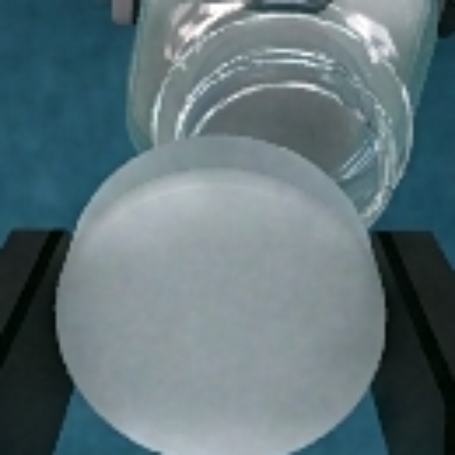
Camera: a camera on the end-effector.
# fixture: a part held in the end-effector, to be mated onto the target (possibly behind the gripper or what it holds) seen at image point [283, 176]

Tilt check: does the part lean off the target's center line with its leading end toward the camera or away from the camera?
Away
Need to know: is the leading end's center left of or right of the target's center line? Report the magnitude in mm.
9 mm left
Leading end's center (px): [220, 277]
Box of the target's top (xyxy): [181, 81, 390, 263]
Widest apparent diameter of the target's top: 210 px
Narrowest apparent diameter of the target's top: 180 px
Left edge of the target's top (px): [179, 177]
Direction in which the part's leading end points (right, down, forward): [0.06, -0.25, 0.97]
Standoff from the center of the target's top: 26 mm
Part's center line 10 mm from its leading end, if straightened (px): [218, 330]
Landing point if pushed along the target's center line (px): [224, 175]
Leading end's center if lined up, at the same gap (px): [292, 279]
